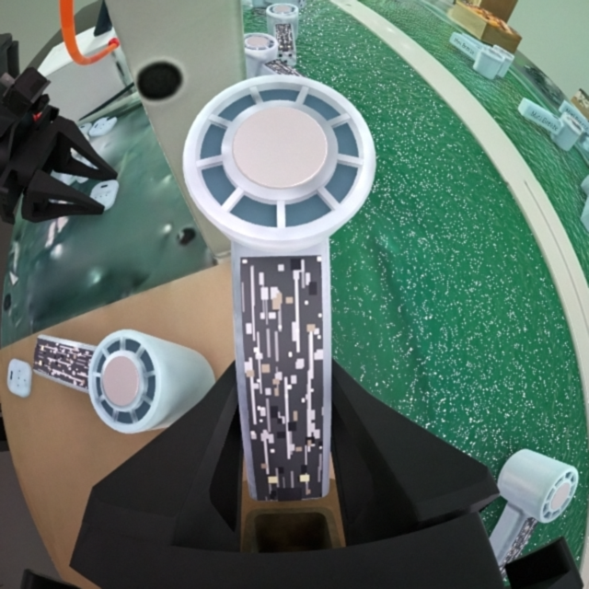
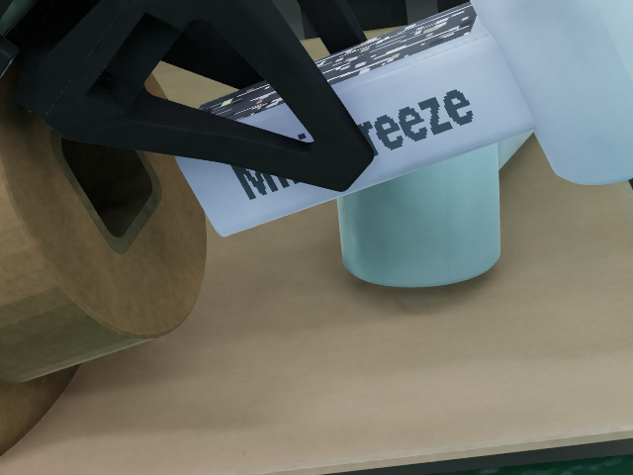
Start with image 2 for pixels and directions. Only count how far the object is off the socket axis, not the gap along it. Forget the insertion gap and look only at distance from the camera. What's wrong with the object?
Too far from the camera.
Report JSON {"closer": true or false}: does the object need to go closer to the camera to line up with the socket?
{"closer": true}
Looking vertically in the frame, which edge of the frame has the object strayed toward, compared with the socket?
The bottom edge
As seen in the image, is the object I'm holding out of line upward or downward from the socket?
downward
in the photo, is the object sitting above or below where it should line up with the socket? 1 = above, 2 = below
2
